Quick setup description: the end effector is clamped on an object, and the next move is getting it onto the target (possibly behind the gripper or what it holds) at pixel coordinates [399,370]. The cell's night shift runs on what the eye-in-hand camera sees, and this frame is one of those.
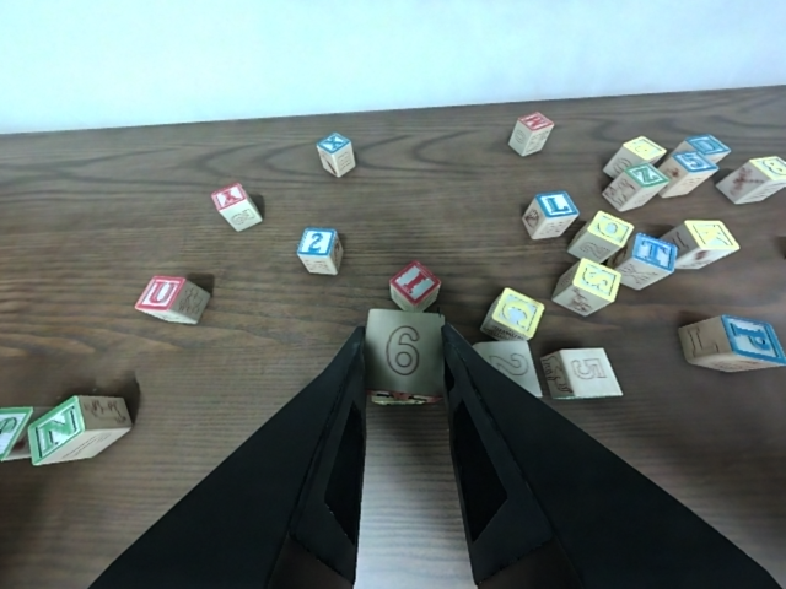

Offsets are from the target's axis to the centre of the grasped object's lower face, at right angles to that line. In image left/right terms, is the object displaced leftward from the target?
No
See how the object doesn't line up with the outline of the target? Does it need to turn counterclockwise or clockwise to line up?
counterclockwise
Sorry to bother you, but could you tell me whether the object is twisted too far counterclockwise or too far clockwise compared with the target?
Clockwise
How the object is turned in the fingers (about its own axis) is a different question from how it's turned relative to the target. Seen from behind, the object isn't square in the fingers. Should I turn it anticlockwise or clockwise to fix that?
anticlockwise
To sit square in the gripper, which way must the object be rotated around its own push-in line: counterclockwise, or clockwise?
It must be rotated counterclockwise, by 8 degrees.
